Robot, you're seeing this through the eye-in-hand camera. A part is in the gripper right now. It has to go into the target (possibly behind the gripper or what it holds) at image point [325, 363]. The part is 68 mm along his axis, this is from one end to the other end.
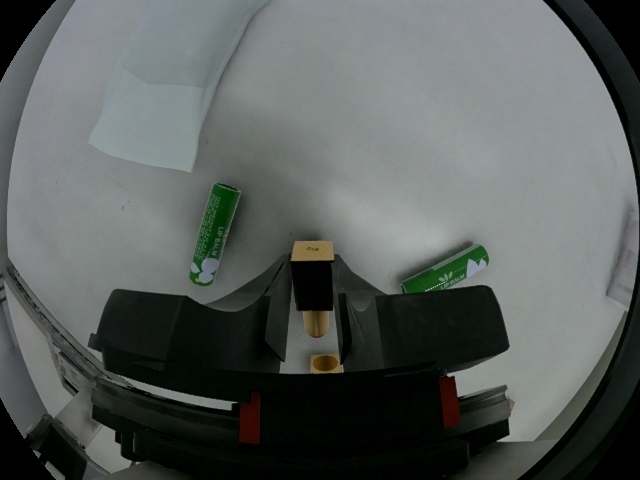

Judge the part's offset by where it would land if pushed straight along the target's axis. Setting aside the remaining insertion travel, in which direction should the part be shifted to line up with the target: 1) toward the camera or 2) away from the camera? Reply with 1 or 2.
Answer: 1
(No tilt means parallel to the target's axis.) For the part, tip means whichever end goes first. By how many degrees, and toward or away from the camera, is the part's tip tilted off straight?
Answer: 15 degrees, away from the camera.
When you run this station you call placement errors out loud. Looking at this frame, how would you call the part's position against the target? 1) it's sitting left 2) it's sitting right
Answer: 1
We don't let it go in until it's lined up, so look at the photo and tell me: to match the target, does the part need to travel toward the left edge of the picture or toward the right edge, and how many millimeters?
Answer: Toward the right edge, 5 mm
